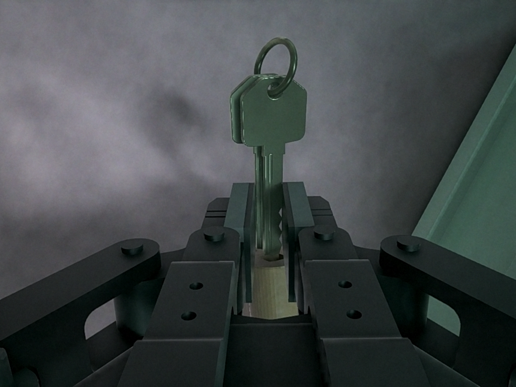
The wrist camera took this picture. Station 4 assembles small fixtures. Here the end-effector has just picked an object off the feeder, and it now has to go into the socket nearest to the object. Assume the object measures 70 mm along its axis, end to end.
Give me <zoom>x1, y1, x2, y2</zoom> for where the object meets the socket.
<zoom>220, 170, 340, 290</zoom>
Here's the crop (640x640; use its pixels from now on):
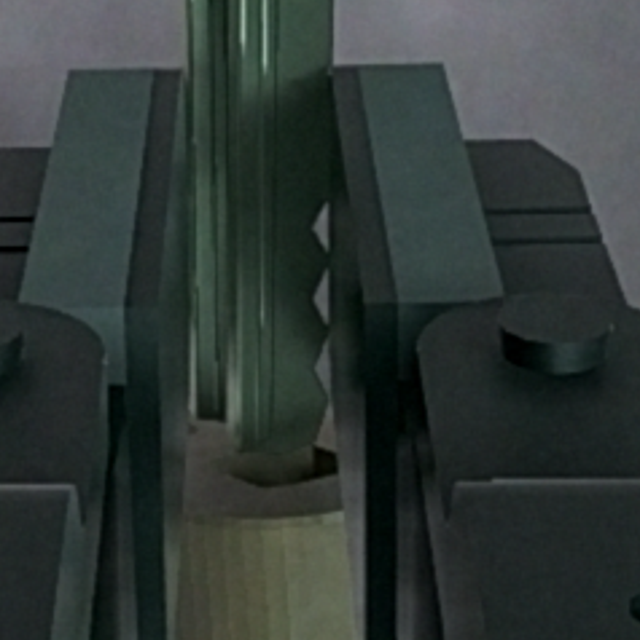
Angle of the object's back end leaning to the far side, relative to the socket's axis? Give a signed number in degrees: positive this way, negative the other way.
-15
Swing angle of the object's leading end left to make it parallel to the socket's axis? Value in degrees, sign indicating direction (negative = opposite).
-4
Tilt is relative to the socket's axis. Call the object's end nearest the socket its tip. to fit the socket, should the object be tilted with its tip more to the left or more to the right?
right
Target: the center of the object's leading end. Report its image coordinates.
[253, 434]
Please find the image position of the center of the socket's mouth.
[284, 464]
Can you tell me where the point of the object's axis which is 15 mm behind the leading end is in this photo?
[253, 230]
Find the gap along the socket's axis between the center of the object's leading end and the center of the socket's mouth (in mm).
2.1
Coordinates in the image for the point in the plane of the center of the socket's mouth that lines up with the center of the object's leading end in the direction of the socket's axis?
[256, 466]
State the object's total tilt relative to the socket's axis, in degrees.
15
